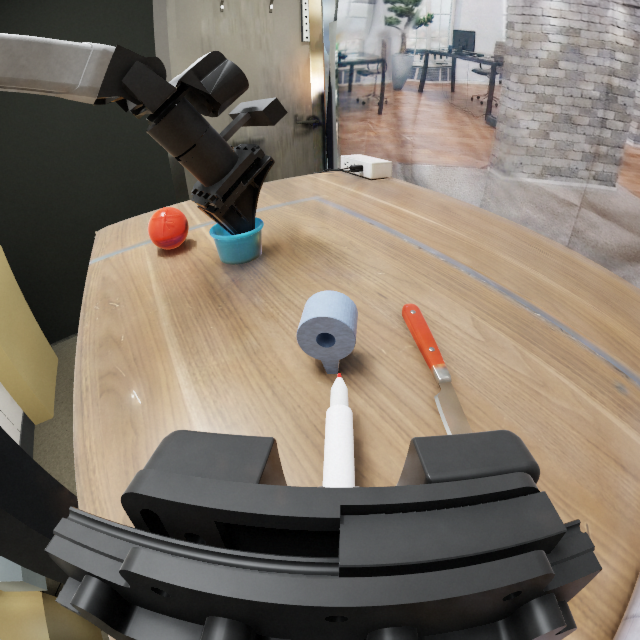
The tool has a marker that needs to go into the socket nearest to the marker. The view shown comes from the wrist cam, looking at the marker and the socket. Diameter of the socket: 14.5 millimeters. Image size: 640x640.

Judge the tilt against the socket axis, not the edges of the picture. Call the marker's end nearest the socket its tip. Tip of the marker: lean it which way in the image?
Right
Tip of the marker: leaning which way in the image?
Left
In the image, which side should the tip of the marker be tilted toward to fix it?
Right
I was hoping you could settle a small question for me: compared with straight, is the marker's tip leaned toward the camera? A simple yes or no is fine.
No
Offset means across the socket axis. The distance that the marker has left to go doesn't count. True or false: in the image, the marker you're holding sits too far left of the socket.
False
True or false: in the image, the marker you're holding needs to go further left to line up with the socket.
True
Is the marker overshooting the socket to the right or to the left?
right
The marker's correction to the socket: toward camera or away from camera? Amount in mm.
Toward camera, 6.4 mm.
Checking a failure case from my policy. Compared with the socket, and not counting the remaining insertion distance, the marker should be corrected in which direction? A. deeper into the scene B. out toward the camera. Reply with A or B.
B
